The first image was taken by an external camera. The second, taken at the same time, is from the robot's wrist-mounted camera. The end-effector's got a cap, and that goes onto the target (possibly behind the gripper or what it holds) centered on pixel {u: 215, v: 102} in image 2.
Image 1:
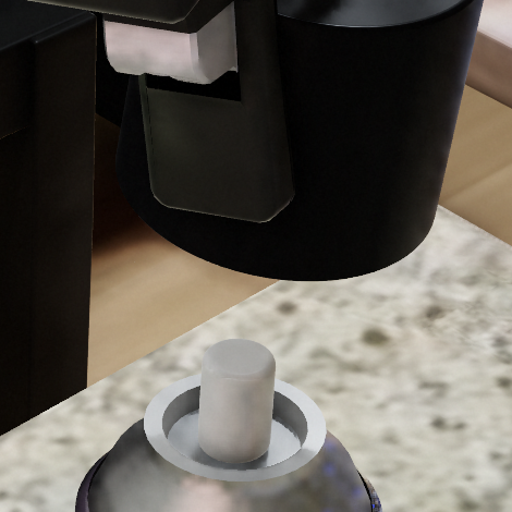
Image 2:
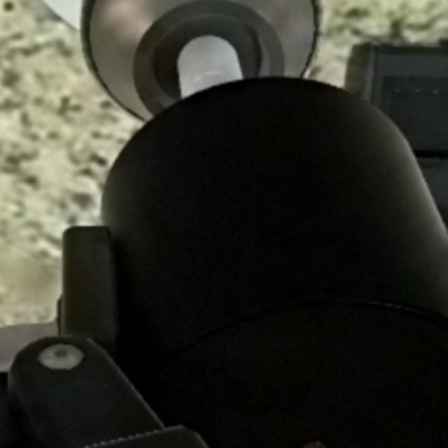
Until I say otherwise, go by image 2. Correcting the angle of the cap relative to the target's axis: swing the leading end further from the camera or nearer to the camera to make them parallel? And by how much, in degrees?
6° further
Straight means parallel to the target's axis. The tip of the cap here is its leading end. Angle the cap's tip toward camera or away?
away
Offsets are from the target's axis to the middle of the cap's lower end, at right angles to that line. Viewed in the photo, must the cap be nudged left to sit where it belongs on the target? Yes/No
Yes
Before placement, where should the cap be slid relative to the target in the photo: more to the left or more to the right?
It should be slid more to the left.
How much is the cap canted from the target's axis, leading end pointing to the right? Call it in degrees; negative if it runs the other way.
0
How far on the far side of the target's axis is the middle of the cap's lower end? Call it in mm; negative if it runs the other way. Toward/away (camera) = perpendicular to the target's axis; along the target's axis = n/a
3.2
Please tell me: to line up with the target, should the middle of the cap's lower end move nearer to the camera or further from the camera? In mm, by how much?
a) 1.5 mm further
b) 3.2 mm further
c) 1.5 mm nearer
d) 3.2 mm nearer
d
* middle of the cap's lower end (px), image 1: (275,183)
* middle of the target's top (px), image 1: (239,356)
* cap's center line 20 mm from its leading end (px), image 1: (296,79)
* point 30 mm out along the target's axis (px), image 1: (249,203)
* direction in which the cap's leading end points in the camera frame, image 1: [-0.13, 0.78, 0.62]
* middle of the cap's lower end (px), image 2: (259,209)
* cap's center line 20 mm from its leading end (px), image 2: (279,297)
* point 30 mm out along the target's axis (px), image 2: (231,190)
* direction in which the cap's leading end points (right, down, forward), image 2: [-0.04, -0.54, 0.84]
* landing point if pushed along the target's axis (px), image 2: (238,113)
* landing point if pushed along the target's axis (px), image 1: (264,347)
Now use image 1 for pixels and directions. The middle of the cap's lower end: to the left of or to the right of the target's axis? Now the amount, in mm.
4.0 mm right
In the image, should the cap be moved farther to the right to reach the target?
No
